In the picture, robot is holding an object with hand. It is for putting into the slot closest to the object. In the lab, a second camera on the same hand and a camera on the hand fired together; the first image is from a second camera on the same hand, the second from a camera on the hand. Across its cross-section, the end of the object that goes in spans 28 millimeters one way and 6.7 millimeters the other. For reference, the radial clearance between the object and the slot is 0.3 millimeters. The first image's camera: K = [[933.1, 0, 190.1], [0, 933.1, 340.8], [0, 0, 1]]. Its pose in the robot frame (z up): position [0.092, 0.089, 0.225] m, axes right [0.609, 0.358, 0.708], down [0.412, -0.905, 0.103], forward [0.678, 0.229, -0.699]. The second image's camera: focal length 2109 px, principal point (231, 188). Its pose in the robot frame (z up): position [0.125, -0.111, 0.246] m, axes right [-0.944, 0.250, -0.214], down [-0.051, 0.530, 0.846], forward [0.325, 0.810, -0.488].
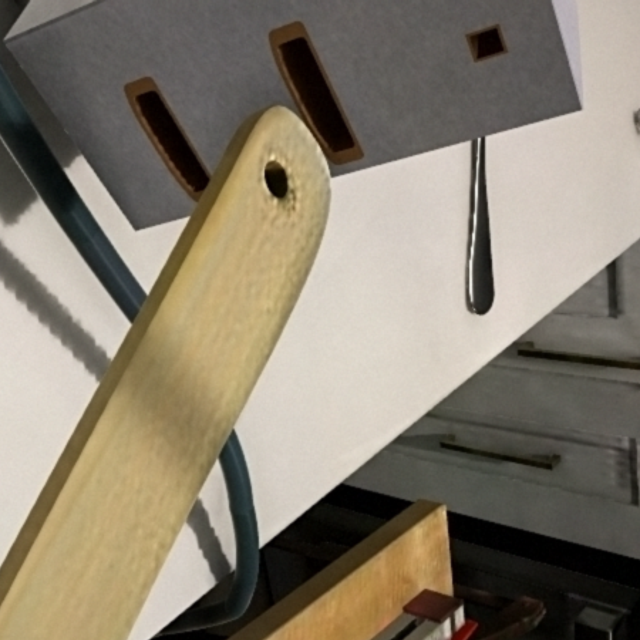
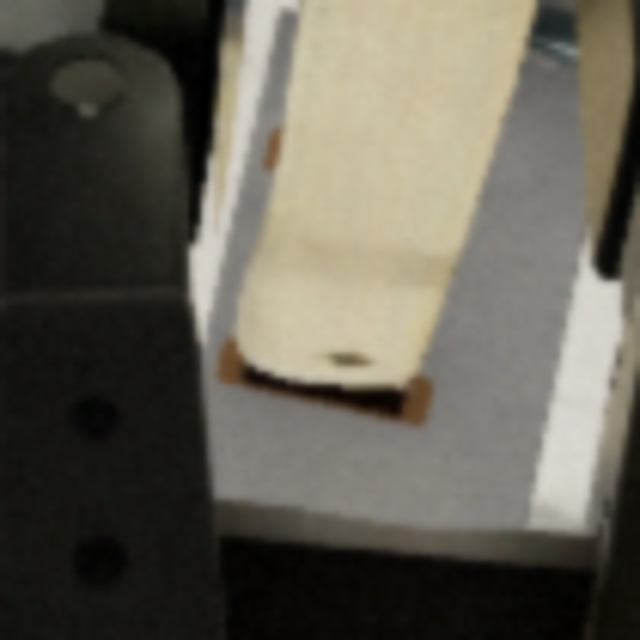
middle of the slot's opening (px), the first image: (315, 98)
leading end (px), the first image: (302, 137)
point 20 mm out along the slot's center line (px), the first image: (300, 155)
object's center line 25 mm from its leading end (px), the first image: (261, 220)
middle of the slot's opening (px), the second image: (325, 376)
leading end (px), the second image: (326, 366)
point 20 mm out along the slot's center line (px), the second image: (325, 367)
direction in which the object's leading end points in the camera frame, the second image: [0.00, 0.31, 0.95]
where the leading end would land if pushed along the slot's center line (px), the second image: (326, 372)
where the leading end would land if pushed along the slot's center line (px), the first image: (312, 99)

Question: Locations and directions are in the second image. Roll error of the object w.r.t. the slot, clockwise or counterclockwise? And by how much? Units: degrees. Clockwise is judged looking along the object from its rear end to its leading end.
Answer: 7° counterclockwise

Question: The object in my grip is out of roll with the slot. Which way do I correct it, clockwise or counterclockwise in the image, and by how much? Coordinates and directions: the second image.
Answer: Clockwise, by 7°.

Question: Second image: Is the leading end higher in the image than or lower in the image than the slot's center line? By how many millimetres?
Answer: 0.7 mm higher

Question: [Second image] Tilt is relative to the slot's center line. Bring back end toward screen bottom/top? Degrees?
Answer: Toward screen bottom, 9°

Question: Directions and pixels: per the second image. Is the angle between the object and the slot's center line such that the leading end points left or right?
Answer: left

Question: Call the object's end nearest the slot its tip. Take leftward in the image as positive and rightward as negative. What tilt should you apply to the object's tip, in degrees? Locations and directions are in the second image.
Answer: -2°
